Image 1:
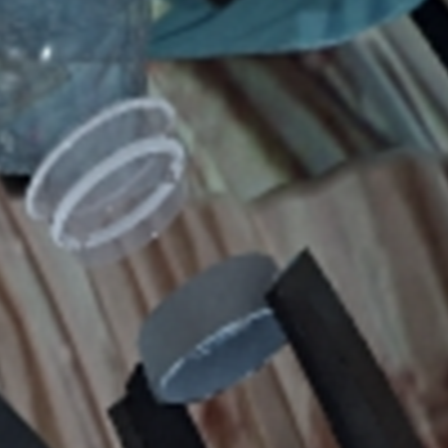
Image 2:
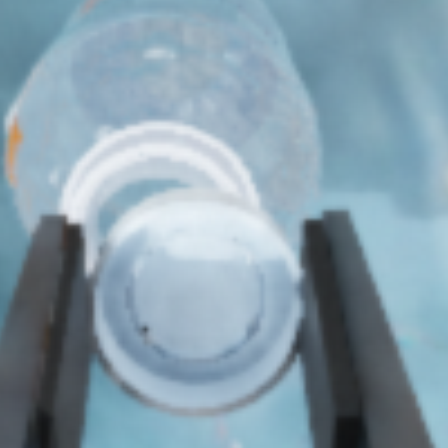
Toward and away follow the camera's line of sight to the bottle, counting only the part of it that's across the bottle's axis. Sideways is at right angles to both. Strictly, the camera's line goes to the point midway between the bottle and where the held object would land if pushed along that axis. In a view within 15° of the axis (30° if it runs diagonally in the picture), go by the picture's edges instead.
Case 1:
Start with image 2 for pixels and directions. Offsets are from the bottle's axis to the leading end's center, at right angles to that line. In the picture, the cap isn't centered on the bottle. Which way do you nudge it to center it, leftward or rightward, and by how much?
Leftward, 7 mm
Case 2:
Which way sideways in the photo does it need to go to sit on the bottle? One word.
left
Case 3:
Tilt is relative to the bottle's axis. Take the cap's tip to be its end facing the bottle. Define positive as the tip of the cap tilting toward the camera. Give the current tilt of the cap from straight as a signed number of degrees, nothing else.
-5
